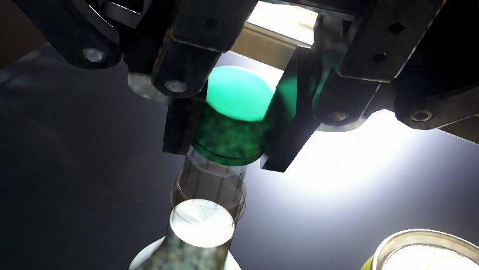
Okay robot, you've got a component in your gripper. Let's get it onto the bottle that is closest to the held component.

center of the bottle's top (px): (218, 155)
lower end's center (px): (226, 135)
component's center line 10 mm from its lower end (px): (234, 111)
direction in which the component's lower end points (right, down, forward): [-0.23, 0.69, 0.68]
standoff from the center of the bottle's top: 10 mm
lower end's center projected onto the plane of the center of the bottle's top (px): (220, 160)

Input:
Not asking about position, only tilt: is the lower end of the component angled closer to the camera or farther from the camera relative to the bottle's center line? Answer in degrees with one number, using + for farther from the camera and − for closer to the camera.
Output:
+8

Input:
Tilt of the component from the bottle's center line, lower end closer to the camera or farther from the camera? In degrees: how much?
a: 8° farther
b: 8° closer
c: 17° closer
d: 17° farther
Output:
a

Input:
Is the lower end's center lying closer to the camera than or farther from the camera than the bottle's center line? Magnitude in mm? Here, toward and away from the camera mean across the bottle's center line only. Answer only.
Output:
2 mm closer

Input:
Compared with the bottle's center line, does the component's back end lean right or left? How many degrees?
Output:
3° right

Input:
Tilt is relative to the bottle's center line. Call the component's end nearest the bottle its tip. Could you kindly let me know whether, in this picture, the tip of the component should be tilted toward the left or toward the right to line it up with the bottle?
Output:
The tip should be tilted toward the right.
